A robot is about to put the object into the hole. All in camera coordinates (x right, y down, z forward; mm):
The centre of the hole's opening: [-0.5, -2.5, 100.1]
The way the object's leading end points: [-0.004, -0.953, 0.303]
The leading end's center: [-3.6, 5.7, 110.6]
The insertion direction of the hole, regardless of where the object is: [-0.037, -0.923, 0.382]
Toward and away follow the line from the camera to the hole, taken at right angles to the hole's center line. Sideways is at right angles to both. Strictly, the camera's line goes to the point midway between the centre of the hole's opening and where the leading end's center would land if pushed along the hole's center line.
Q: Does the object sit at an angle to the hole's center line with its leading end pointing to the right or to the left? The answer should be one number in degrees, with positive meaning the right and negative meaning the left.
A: +2
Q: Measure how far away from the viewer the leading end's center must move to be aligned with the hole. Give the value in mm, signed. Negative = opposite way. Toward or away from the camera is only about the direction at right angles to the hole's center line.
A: -13
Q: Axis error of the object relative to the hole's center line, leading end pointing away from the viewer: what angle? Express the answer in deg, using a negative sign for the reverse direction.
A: -5
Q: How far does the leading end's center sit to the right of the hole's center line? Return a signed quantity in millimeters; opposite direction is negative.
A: -3
